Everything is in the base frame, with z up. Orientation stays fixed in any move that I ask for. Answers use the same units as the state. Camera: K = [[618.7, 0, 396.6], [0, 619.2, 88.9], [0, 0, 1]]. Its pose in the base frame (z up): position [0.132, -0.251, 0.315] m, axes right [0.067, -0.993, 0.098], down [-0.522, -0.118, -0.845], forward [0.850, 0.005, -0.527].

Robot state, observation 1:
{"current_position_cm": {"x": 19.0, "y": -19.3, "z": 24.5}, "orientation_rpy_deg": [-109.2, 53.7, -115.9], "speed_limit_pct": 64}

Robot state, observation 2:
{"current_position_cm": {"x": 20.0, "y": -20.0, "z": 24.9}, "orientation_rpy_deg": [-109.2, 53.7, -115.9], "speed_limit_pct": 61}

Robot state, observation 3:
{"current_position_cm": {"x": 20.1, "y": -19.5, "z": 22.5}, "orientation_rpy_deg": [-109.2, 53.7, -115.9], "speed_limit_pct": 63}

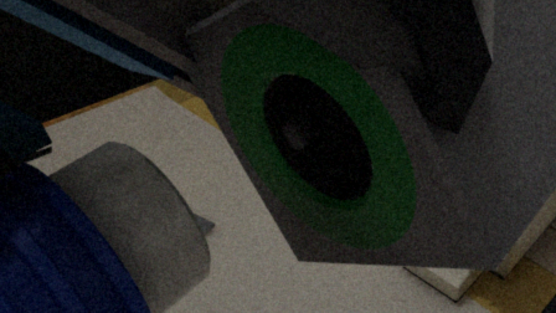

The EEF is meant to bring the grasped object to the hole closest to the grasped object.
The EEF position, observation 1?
{"x": 19.0, "y": -19.3, "z": 24.5}

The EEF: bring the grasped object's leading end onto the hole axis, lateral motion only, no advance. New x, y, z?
{"x": 19.7, "y": -20.2, "z": 22.3}
